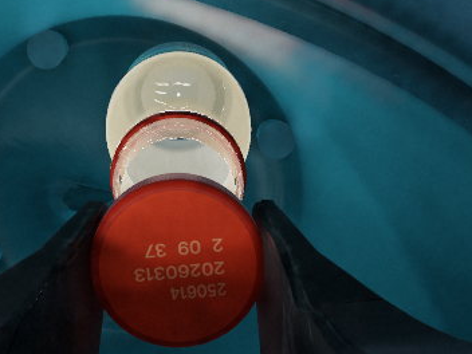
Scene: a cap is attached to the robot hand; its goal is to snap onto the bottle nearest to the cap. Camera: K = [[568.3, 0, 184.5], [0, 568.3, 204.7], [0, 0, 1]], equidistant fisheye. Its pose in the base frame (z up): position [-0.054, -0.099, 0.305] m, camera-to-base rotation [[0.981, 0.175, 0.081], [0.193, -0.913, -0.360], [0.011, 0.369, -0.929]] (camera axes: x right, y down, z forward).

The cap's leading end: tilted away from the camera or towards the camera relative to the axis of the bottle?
Away
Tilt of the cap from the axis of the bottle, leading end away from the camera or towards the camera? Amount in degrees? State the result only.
12.1° away
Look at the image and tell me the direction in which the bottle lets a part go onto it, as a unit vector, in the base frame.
[0.00, 0.00, -1.00]
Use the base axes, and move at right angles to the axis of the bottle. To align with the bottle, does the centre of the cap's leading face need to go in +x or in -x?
-x
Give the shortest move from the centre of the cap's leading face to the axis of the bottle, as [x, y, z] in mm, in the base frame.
[-1.1, 5.9, 0.0]
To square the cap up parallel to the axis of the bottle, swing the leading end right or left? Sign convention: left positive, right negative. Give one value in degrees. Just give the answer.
-0.2
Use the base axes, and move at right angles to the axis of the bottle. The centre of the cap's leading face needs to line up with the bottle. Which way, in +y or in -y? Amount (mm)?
6 mm +y
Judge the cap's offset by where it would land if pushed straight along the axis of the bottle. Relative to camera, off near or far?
Far
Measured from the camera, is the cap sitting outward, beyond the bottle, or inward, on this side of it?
Outward
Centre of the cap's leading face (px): x=177, y=255
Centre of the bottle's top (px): x=177, y=193
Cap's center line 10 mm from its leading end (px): x=177, y=266
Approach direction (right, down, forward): [-0.01, -0.37, 0.93]
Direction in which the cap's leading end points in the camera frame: [-0.02, -0.17, 0.99]
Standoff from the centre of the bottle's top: 26 mm
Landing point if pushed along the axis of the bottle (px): x=177, y=213
